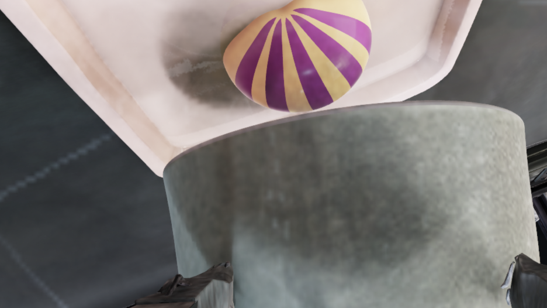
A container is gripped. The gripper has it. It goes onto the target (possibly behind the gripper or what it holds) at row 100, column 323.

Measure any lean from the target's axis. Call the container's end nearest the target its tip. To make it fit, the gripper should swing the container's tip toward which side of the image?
Left
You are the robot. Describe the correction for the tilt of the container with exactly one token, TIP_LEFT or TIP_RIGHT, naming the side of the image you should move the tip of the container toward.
TIP_LEFT
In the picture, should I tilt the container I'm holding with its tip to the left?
Yes
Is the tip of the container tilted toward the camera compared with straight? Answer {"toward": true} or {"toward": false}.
{"toward": true}
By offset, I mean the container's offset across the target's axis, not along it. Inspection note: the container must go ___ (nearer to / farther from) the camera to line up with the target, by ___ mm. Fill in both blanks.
Nearer to, 4.6 mm
